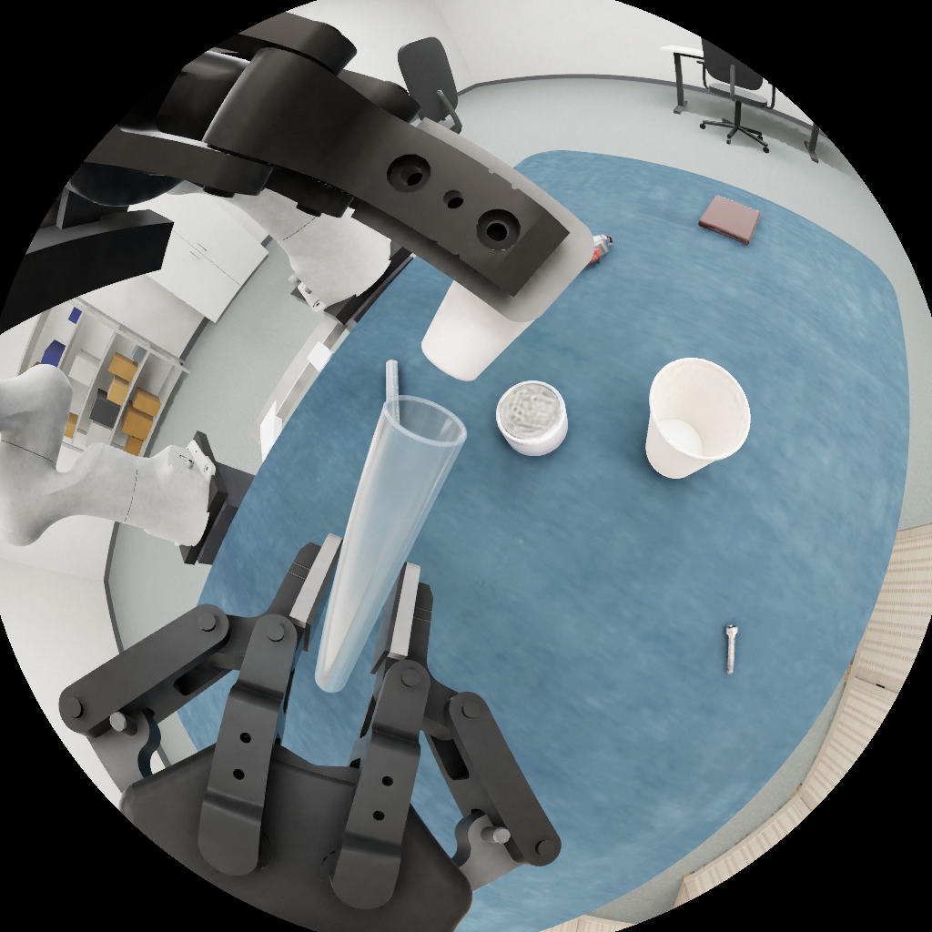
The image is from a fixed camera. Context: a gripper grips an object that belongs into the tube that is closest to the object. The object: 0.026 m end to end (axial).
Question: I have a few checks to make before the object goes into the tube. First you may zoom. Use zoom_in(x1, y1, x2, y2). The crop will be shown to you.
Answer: zoom_in(320, 280, 530, 490)
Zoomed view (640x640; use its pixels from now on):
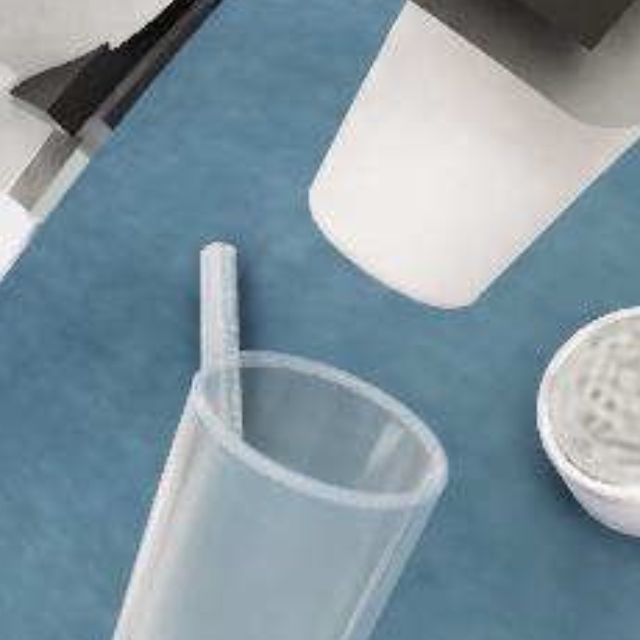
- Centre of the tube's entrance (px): (325, 417)
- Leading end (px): (389, 249)
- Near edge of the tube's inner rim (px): (303, 471)
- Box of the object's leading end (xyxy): [302, 190, 471, 314]
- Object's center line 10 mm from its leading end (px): (463, 145)
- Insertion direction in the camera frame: [-0.40, 0.77, 0.50]
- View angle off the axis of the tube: 65°
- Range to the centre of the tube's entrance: 8.0 cm
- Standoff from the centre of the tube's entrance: 13 mm
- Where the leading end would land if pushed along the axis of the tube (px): (328, 389)
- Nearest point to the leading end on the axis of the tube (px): (389, 269)
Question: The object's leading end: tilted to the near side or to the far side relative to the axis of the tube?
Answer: Far side
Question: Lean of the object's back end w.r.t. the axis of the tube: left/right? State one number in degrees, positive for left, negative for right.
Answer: -11
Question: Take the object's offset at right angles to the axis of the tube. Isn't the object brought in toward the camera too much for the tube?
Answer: No
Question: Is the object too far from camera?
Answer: Yes
